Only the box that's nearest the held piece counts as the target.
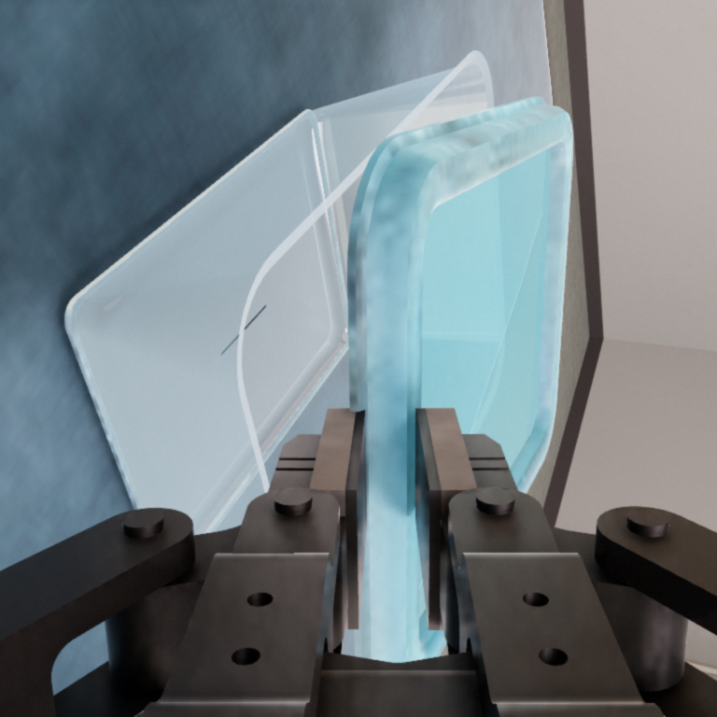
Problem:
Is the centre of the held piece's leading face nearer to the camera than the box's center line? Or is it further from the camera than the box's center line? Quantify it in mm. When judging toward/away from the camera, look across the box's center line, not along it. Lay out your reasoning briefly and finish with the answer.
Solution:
Leading end at (471, 350), box at (415, 351)
Gap along the axis ≈ 11.1 mm
Pushed straight on, it lands at (429, 345)
Its miss has a component of 12.8 px further from the camera
Scale that way ≈ 1.37 px/mm
Offset = 12.8 / 1.37 = 9.3 mm
=> Further, 9.3 mm

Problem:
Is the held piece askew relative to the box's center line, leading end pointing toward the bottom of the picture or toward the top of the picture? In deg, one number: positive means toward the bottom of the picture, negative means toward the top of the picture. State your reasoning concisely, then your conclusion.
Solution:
Leading end at (471, 350)
10 mm back along its center line: (511, 355)
If it were straight, that would be at (511, 355)
The difference has a component of 0.0 px toward the bottom of the picture
At about 4.11 px/mm, that's 0.0 / 4.11 = 0.0 mm
Its back end leans asin(0.0 / 10) = 0° that way
=> 0

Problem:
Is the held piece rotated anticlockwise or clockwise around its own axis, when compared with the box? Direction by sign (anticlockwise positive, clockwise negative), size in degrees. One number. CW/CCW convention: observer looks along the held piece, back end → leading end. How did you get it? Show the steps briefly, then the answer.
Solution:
Across its leading end, its midline runs from (465, 551) to (478, 111)
Matched to the box, that would run from (482, 517) to (457, 127)
So it's rolled about 16° clockwise
=> -16

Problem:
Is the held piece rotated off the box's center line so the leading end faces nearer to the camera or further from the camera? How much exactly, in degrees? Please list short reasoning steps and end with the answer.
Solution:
Leading end at (471, 350)
10 mm back along its center line: (511, 355)
If it were straight, that would be at (511, 355)
The difference has a component of 0.2 px further from the camera
At about 1.02 px/mm, that's 0.2 / 1.02 = 0.2 mm
Its back end leans asin(0.2 / 10) = 1° that way, so its leading end points nearer to the camera
=> Nearer, 1°

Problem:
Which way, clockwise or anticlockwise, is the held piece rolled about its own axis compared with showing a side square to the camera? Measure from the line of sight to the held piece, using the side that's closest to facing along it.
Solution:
Anticlockwise
